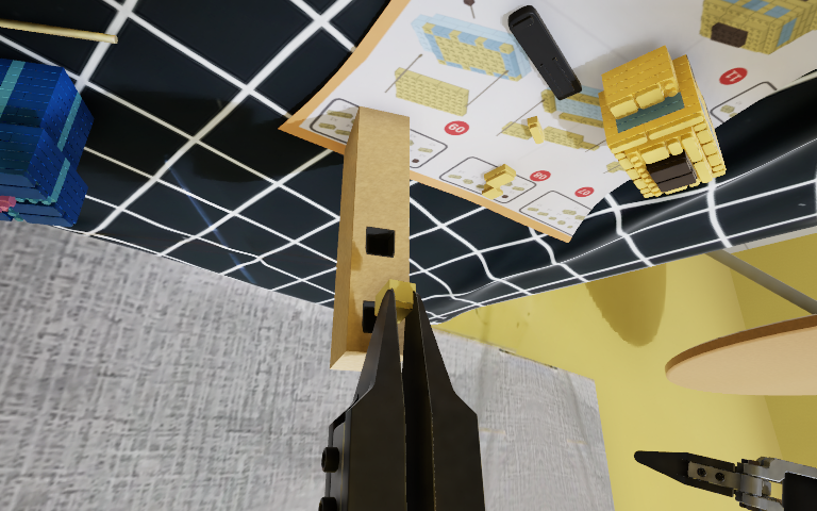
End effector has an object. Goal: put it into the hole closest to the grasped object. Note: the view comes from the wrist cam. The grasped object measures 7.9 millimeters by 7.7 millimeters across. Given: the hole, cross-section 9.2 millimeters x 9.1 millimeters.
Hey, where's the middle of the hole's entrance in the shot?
(378, 317)

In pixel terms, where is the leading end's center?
(387, 310)

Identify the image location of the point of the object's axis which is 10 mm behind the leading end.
(400, 296)

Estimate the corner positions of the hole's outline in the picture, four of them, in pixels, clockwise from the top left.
(364, 301), (392, 304), (392, 333), (363, 331)

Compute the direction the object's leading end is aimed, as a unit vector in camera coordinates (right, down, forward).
[-0.40, 0.47, 0.79]

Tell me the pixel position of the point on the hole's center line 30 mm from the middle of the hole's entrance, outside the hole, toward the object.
(408, 285)

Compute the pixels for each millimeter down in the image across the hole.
3.2

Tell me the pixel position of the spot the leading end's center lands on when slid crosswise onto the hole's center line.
(385, 309)

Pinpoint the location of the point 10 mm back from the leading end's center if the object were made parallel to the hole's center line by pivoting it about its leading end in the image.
(397, 299)

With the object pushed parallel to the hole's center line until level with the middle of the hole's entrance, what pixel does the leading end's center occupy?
(379, 318)

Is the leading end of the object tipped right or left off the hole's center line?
Left

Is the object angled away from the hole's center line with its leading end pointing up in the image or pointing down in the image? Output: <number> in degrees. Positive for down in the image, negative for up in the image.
7

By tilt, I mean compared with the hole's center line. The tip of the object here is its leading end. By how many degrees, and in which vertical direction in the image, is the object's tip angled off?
7° down

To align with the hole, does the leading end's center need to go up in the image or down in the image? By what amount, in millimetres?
0.1 mm up
